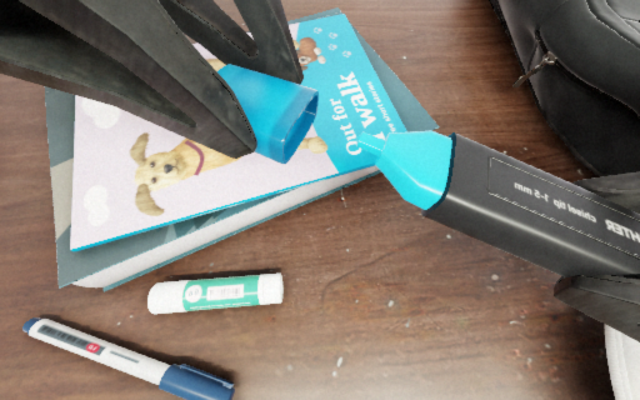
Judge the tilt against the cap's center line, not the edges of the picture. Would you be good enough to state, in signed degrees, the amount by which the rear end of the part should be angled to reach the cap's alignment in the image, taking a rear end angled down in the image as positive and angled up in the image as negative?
-3°

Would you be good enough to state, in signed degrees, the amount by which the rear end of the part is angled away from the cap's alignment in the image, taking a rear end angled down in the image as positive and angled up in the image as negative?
+3°

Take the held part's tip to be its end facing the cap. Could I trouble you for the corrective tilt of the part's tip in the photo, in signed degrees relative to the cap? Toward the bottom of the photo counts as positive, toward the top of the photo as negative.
+3°

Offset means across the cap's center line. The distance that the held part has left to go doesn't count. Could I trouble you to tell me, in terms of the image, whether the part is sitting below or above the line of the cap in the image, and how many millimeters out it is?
Above, 3 mm

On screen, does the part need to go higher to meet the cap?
No

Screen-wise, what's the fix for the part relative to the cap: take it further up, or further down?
Take it further down on the screen.

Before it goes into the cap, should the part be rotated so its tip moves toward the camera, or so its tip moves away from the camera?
It should be rotated so its tip moves away from the camera.

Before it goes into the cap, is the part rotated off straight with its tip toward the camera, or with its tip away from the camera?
It's rotated with its tip toward the camera.

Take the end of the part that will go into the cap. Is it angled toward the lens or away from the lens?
Toward the lens

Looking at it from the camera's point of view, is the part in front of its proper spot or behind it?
front

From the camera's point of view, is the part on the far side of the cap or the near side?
The near side

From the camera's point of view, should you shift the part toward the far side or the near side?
The far side
